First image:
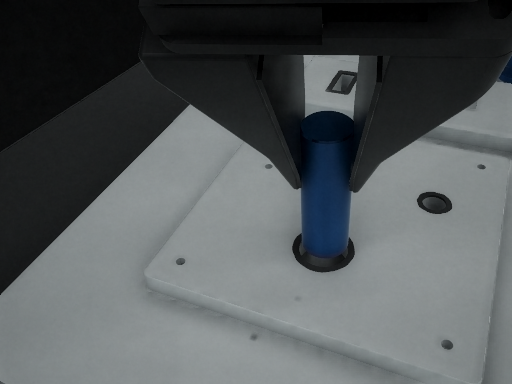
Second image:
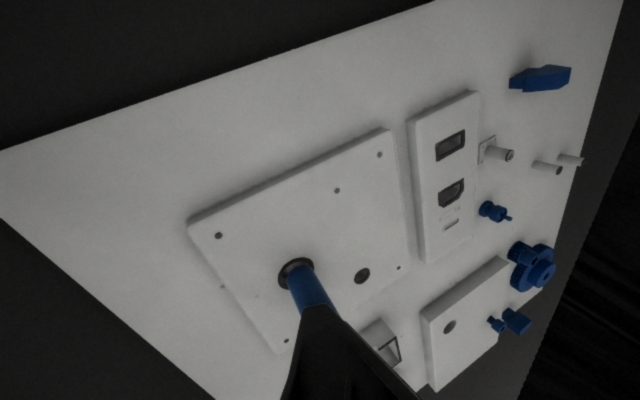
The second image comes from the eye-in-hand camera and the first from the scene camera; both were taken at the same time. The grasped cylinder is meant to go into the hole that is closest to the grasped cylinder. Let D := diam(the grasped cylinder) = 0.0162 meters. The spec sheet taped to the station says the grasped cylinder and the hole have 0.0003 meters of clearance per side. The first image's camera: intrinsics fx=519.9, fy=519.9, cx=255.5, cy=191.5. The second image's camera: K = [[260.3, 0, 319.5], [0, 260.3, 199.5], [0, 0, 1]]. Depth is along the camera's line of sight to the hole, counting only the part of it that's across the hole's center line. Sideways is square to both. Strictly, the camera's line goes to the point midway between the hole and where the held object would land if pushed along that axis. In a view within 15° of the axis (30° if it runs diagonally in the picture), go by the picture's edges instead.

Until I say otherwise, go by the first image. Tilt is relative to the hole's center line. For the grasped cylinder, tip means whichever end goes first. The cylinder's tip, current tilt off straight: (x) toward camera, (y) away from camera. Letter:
y
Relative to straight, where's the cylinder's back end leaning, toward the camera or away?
It's leaning toward the camera.
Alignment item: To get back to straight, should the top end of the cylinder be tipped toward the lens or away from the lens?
The top end should be tipped 3° away from the lens.
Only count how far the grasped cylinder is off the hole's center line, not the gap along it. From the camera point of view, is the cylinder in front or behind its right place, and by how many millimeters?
Behind, 0.9 mm
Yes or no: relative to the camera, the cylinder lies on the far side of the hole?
Yes
